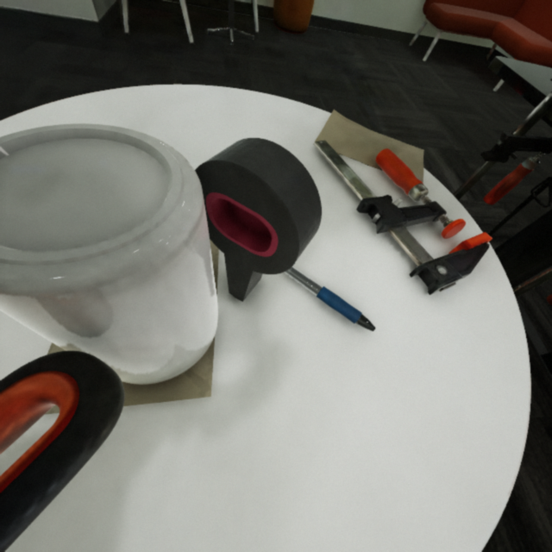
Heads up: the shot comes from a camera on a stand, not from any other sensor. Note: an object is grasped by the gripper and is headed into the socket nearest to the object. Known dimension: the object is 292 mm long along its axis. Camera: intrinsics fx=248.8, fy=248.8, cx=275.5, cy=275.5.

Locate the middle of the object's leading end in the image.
(104, 362)
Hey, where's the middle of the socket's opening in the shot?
(240, 226)
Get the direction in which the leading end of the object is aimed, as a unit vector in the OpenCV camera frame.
[0.48, -0.69, 0.54]
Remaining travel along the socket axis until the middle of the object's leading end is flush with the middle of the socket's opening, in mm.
87 mm
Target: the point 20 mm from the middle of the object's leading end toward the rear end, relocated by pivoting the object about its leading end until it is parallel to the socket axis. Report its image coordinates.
(51, 414)
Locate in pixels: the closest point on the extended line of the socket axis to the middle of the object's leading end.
(102, 361)
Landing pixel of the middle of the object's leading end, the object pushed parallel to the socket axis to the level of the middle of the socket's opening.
(240, 229)
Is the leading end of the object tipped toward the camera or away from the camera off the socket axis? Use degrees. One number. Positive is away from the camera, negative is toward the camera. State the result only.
+1
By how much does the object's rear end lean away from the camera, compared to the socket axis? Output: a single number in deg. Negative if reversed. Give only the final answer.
-1
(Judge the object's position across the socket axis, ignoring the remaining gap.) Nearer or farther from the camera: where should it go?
nearer
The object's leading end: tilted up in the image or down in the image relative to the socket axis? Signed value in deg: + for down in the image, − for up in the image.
-1
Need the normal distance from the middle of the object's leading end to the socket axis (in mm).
2 mm
